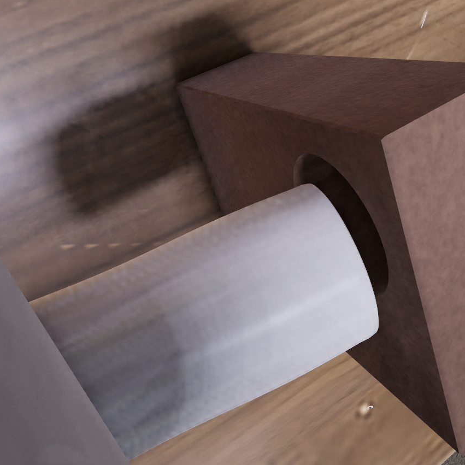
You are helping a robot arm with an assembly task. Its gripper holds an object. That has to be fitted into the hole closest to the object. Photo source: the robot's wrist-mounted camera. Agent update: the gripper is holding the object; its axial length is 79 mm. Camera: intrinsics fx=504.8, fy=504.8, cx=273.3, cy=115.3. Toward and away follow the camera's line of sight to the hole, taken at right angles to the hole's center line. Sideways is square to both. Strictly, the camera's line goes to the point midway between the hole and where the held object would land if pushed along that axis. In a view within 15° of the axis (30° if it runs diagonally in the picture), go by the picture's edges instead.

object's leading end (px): [340, 255]
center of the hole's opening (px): [336, 225]
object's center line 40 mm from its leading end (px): [140, 350]
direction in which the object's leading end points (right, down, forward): [0.91, -0.36, 0.21]
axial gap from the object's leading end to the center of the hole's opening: 4.0 mm
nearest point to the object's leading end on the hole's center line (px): [320, 235]
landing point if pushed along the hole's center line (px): [356, 245]

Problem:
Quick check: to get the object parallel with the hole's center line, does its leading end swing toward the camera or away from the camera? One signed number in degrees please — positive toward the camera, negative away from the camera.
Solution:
-9

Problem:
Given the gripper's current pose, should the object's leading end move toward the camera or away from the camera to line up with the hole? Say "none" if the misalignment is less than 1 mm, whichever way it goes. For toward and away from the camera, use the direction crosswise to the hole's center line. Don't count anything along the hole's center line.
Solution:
away

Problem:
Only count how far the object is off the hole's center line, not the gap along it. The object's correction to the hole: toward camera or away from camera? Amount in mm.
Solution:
Away from camera, 3.5 mm.

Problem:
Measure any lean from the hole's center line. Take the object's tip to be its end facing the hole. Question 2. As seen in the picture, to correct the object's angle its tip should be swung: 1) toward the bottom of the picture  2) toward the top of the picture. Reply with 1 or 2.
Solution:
2

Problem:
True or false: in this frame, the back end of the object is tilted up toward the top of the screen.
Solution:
True

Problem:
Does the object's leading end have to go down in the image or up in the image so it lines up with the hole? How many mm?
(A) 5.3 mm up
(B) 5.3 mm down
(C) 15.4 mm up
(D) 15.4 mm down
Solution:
A

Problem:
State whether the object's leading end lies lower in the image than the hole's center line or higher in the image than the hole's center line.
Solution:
lower
